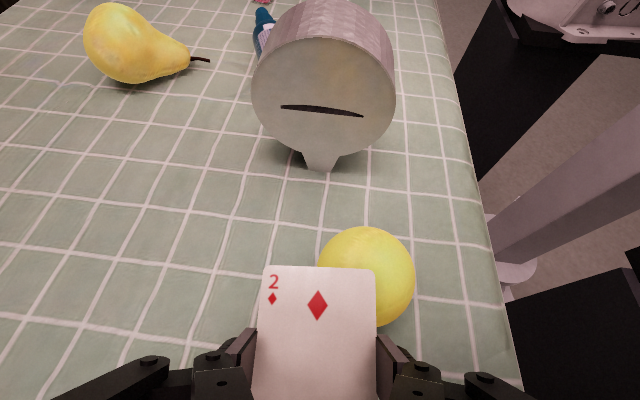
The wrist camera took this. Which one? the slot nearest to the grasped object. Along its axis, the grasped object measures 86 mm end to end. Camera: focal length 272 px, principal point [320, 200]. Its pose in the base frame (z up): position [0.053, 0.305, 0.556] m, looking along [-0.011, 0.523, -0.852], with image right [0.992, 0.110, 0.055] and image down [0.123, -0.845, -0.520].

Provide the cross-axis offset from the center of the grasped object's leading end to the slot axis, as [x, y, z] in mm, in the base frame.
[-11.0, 0.0, 1.5]
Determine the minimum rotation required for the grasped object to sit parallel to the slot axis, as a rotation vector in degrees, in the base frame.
[-12, 0, -5]
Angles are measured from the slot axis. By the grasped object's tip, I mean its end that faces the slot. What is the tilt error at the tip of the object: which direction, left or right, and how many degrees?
Left, 5°
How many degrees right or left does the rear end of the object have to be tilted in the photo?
5° left.
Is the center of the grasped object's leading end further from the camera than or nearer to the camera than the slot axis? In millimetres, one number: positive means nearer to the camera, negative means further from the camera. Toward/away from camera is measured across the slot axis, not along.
-1
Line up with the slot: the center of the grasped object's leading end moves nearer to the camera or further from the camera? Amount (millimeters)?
Nearer, 1 mm
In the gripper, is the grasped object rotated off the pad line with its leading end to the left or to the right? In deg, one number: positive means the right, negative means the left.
-1
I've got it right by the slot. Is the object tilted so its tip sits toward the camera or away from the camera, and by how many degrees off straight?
Tip toward the camera, 12°
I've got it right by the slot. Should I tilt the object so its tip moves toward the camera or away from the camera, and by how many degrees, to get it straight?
Tip away from the camera, 12°
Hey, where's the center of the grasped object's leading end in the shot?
[319, 267]
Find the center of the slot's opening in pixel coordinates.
[321, 109]
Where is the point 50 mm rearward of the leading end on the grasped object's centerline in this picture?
[314, 382]
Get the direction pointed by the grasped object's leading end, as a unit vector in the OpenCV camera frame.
[0.04, -0.94, 0.34]
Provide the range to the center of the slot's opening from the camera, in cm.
20.7 cm
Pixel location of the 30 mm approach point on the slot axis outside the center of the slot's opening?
[317, 140]
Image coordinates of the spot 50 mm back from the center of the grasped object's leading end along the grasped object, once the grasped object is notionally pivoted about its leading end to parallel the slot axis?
[305, 385]
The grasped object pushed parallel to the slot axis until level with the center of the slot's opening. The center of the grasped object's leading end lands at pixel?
[336, 113]
